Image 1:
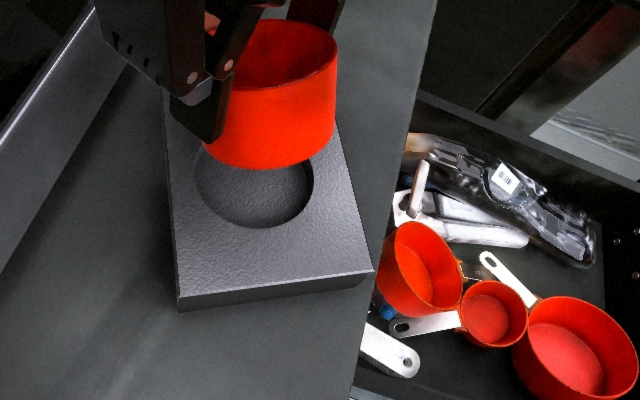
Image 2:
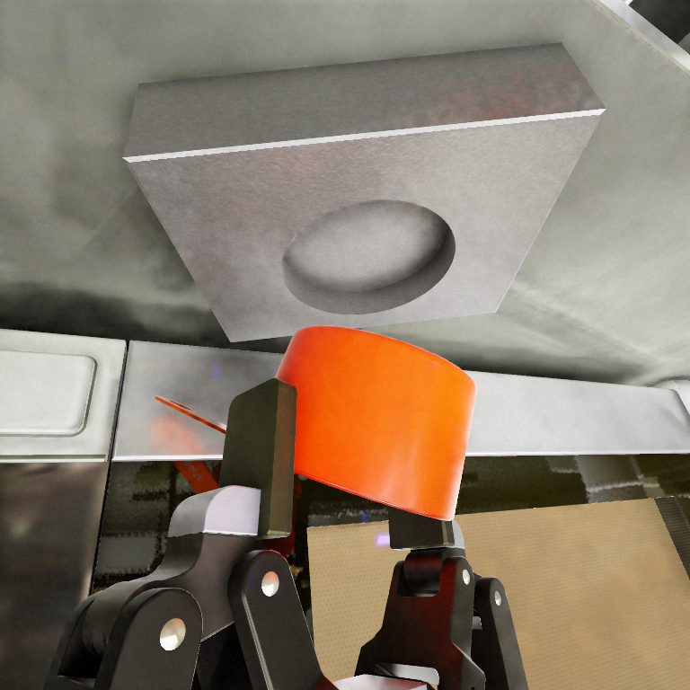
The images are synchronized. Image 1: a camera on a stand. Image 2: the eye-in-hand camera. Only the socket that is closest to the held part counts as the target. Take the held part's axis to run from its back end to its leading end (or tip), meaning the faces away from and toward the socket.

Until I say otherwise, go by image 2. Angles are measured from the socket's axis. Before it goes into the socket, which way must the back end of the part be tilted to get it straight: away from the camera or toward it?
The back end must be tilted 10° toward the camera.
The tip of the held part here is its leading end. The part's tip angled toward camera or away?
toward
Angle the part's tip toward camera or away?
away
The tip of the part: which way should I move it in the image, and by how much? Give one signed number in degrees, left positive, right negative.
26°
